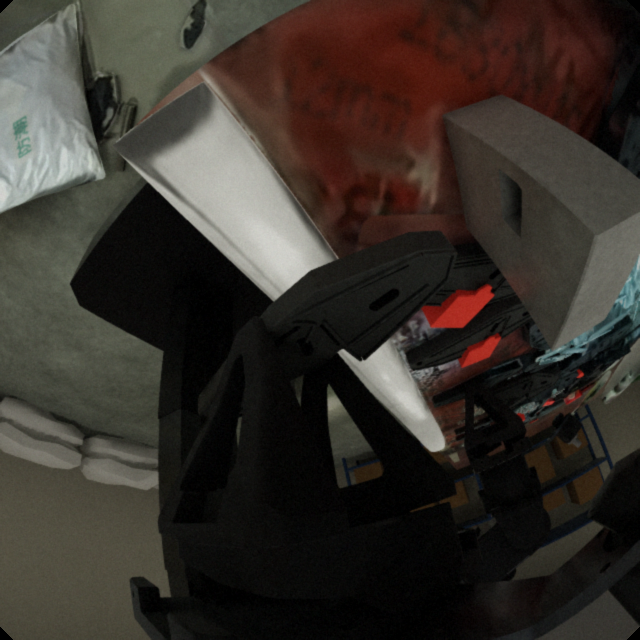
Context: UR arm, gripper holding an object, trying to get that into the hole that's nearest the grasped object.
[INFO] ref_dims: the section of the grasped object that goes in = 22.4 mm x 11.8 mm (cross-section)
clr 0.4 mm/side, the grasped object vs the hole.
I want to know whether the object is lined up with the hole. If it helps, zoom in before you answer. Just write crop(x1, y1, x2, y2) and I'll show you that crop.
crop(200, 40, 580, 420)
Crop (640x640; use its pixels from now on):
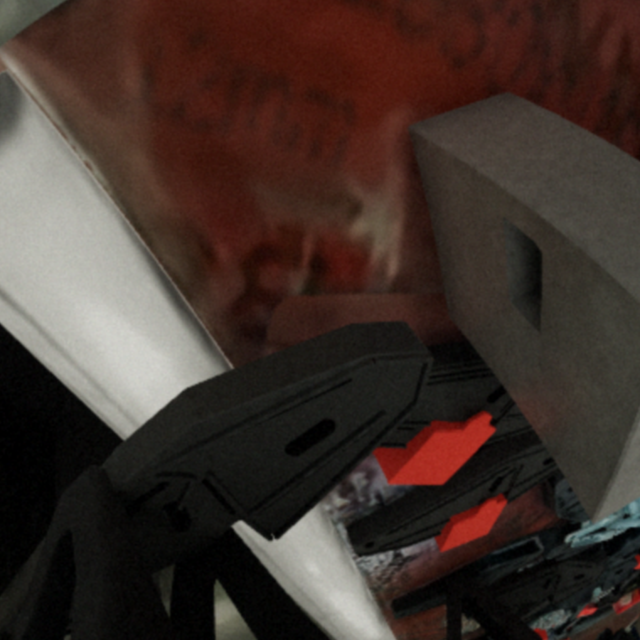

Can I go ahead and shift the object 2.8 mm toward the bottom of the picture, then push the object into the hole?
Not yet. That move goes the wrong way. Tilt the object's tail end 11° toward the top of the picture and 10° toward the viewer, pivoting on its leading end. Roll it 2° clockwise, as seen from its tail end. Move the object 2.8 mm toward the top of the picture. Then slide it straight in.

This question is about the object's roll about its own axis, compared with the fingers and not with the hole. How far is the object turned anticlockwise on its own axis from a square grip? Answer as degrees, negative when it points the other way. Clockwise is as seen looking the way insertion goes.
1
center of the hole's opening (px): (523, 276)
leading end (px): (420, 339)
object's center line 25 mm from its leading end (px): (320, 412)
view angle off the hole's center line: 64°
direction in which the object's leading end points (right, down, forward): [0.72, -0.54, -0.44]
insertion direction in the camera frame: [0.87, -0.41, -0.26]
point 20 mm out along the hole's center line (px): (443, 313)
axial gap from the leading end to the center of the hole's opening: 26.8 mm
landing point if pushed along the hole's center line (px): (529, 289)
